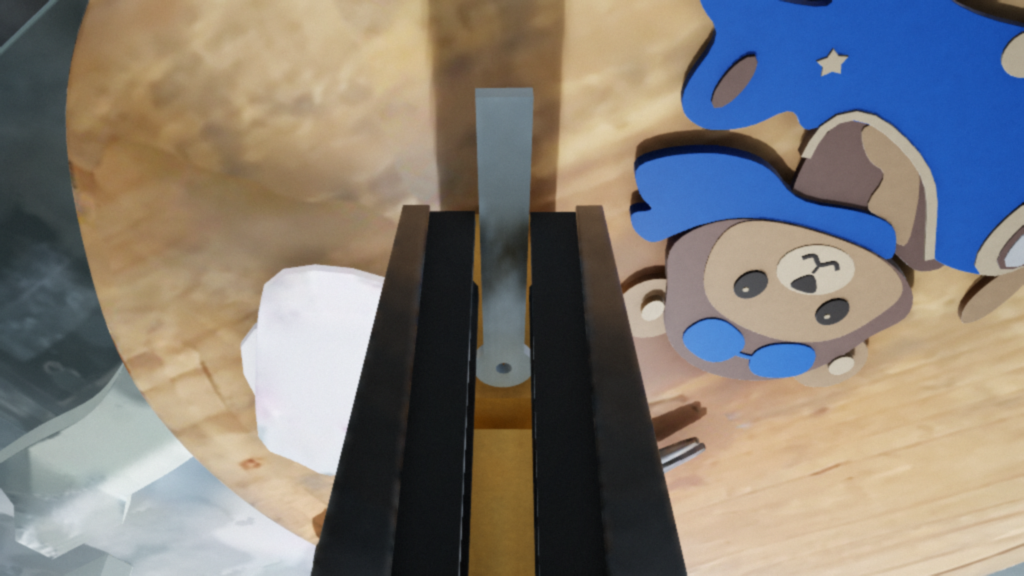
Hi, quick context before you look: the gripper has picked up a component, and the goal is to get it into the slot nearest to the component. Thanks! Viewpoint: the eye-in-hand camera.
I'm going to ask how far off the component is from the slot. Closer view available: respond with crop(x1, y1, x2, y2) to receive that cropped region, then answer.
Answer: crop(390, 210, 640, 460)
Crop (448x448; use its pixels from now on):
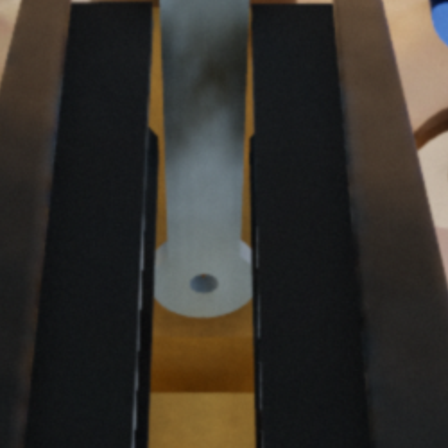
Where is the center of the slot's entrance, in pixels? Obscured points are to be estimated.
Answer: (200, 364)
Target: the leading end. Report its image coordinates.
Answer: (203, 308)
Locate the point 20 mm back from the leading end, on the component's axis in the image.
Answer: (204, 184)
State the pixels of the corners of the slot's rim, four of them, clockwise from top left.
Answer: (126, 336), (275, 337), (277, 393), (123, 392)
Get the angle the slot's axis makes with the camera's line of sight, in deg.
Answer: 39°
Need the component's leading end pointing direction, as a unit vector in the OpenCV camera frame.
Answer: [-0.01, 0.71, 0.70]
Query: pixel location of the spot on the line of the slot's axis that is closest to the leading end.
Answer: (200, 322)
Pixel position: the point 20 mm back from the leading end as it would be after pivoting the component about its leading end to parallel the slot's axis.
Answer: (204, 180)
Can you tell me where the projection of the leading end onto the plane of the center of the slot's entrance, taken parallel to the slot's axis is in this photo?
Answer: (203, 350)
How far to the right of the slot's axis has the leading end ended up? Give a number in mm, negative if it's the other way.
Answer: 0.3
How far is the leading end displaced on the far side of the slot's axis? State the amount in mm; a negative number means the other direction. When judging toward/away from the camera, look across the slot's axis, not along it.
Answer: 2.0
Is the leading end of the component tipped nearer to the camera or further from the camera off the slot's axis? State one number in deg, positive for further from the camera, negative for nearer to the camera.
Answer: 1
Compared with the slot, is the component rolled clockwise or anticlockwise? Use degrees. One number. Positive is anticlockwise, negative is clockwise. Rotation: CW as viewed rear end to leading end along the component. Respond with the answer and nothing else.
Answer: 2
